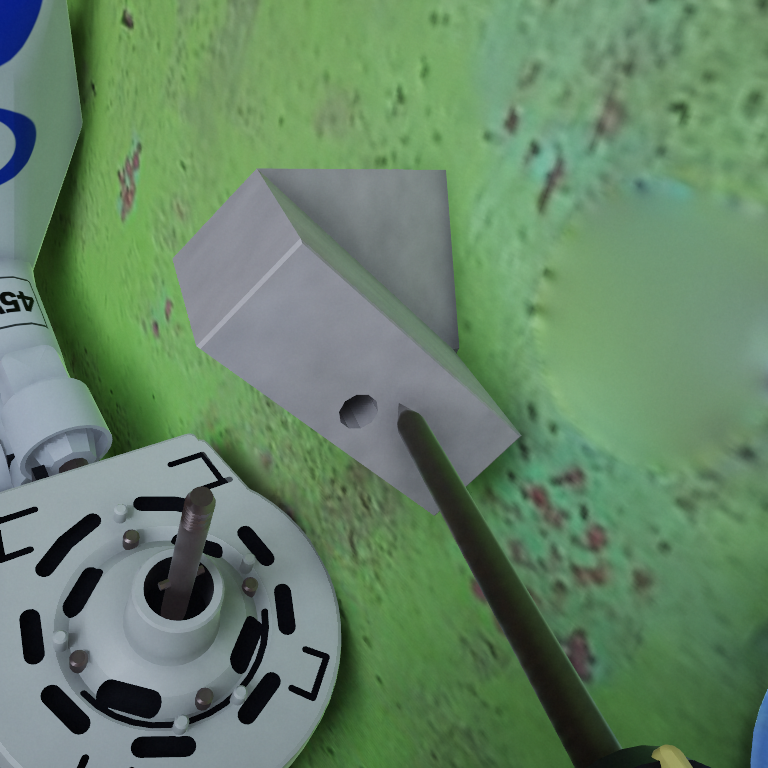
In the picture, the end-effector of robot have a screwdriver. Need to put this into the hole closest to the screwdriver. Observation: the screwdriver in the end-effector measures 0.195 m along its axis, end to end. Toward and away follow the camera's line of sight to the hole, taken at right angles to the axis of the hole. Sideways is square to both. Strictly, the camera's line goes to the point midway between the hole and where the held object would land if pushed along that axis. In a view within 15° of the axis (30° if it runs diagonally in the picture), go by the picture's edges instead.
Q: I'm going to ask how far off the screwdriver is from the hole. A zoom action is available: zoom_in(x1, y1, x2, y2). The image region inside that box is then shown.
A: zoom_in(310, 340, 480, 510)
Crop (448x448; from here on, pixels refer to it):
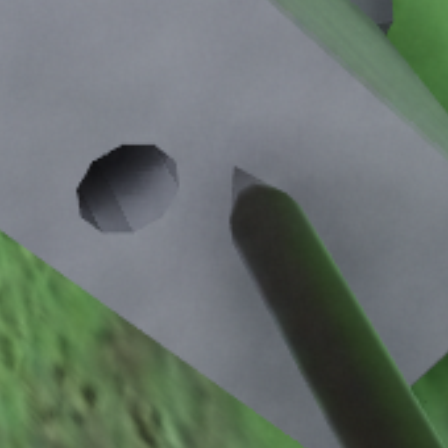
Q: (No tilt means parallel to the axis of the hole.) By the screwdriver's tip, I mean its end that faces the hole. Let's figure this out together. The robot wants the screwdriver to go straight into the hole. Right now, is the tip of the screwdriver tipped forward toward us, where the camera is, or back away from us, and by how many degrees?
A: Back away from us, 7 degrees.
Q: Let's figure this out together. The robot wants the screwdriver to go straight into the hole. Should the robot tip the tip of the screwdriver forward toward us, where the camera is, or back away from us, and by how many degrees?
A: Forward toward us, 7 degrees.
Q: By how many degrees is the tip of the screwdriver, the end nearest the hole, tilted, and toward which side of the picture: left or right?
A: 2° to the right
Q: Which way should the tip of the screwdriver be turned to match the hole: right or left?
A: Left
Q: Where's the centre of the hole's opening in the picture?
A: (128, 189)
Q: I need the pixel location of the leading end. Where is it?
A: (233, 165)
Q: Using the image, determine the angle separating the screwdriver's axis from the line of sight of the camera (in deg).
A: 31°
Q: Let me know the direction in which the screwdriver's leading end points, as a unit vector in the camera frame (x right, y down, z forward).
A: [-0.24, -0.44, 0.87]
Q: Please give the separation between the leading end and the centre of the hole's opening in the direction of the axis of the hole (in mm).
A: 4.7 mm
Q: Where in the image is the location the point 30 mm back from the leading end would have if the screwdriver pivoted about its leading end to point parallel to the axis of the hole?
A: (372, 391)
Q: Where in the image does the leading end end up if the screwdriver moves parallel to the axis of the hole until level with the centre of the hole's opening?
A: (215, 136)
